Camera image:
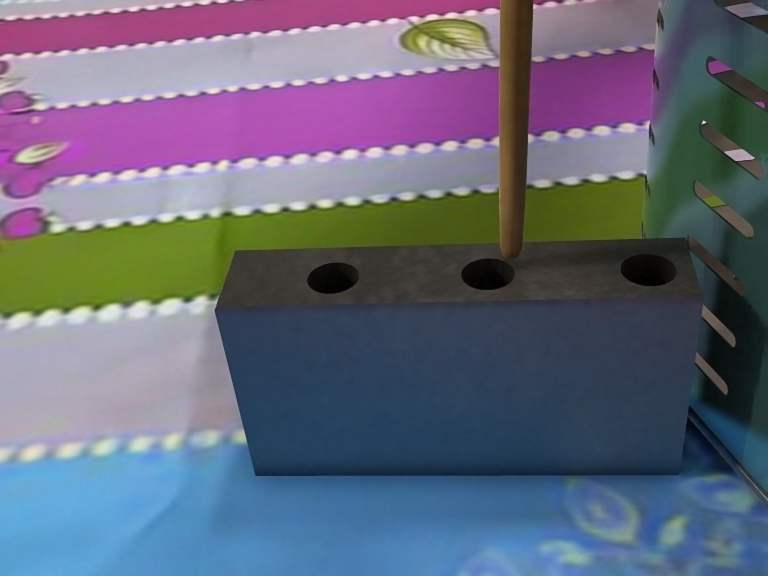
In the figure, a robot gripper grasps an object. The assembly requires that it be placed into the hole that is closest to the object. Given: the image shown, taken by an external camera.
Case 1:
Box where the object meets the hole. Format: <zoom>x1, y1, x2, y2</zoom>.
<zoom>400, 110, 620, 330</zoom>
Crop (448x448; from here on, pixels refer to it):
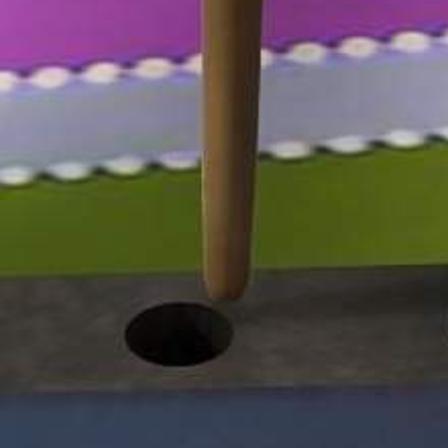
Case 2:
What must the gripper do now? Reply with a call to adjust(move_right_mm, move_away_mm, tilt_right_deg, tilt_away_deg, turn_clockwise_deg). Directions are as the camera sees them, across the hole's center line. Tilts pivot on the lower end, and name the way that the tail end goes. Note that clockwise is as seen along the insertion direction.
adjust(-4.6, -3.4, -2, -6, 0)
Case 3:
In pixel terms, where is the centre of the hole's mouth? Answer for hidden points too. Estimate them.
[179, 333]
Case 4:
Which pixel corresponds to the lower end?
[226, 299]
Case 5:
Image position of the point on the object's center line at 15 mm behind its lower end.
[230, 160]
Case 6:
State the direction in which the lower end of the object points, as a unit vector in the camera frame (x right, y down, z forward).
[0.04, 0.85, 0.52]
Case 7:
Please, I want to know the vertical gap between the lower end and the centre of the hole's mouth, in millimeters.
1.5
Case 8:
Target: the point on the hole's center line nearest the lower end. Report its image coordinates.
[178, 321]
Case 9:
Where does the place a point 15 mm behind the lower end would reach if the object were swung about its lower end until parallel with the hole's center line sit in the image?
[224, 168]
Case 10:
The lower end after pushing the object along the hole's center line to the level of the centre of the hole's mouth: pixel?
[226, 312]
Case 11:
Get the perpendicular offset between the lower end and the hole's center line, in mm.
5.7
